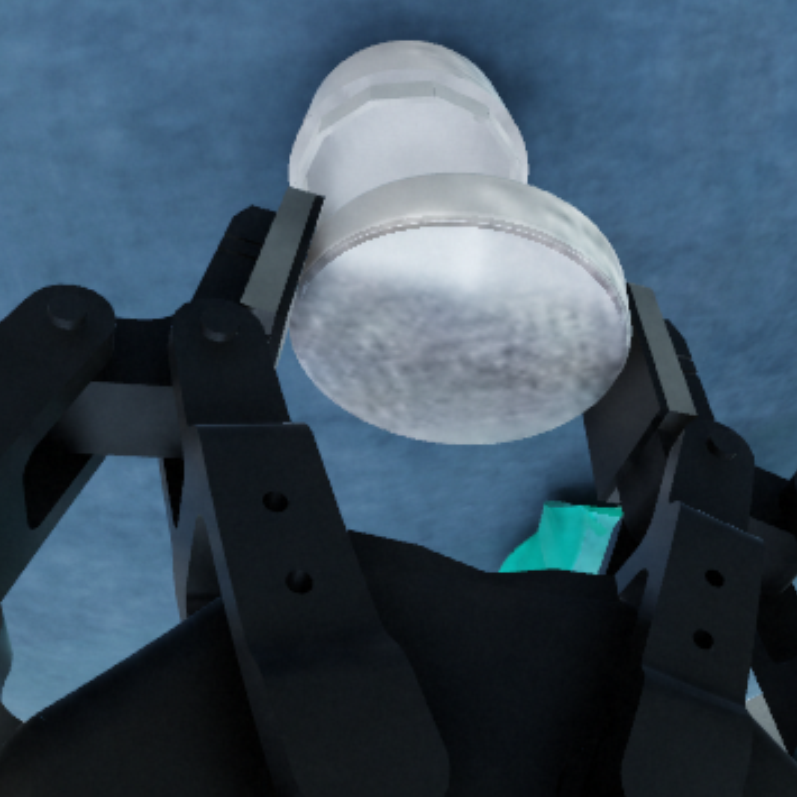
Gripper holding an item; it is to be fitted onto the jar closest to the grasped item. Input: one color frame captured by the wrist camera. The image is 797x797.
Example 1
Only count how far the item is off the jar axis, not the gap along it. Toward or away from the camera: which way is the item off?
Toward the camera

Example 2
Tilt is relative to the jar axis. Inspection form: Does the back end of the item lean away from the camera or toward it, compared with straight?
The back end leans 5° away from the camera.

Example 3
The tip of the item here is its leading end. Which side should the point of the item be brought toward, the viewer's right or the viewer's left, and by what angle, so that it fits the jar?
The viewer's left, 8°

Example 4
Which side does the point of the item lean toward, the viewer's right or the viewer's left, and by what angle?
The viewer's right, 8°
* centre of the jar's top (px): (410, 200)
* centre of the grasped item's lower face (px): (461, 300)
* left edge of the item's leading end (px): (303, 299)
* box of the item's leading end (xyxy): [300, 168, 624, 399]
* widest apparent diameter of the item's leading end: 325 px
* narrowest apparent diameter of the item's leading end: 229 px
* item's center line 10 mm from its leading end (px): (458, 344)
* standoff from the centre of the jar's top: 39 mm
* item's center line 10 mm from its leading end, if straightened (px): (467, 339)
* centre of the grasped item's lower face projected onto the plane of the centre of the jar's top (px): (445, 184)
